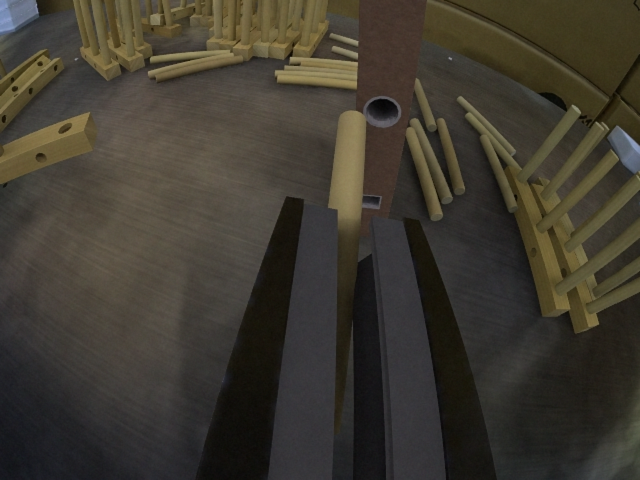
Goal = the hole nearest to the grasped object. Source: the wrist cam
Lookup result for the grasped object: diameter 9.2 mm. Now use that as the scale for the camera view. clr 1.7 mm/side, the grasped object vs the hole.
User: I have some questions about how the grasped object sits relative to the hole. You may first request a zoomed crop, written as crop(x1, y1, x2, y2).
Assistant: crop(270, 60, 460, 250)
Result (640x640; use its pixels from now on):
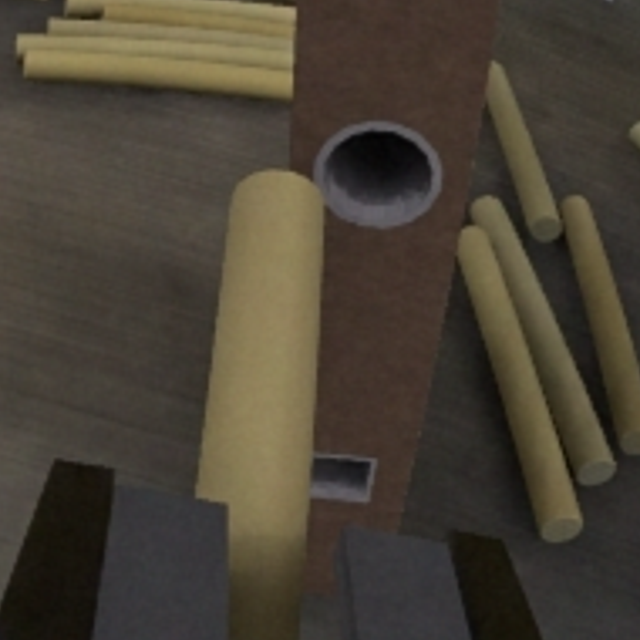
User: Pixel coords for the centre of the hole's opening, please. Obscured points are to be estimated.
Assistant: (378, 176)
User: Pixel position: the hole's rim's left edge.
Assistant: (322, 173)
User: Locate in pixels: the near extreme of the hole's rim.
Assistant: (380, 129)
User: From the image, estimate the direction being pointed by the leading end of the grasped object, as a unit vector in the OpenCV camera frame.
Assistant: [0.12, -0.92, 0.38]
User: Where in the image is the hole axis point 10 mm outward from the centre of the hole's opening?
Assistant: (379, 224)
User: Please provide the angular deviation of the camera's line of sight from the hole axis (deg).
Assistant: 32.3°
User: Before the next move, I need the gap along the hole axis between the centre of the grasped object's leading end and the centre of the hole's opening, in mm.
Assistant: 16 mm
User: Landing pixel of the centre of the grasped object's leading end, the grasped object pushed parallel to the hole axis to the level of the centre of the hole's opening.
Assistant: (285, 122)
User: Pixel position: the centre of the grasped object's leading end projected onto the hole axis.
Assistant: (381, 258)
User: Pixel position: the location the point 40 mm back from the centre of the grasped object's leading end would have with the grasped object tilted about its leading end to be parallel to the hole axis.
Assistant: (247, 506)
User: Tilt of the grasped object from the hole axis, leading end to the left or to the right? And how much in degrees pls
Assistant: Right, 0.4°
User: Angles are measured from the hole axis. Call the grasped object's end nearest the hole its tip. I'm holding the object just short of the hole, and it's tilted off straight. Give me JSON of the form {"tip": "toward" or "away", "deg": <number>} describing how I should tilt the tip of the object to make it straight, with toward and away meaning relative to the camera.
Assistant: {"tip": "away", "deg": 10.9}
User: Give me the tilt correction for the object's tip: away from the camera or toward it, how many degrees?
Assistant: Away from the camera, 10.9°
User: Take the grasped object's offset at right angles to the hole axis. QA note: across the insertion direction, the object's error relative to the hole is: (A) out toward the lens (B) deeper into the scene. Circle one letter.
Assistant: A
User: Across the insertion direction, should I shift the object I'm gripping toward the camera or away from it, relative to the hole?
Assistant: I should shift it away from the camera.
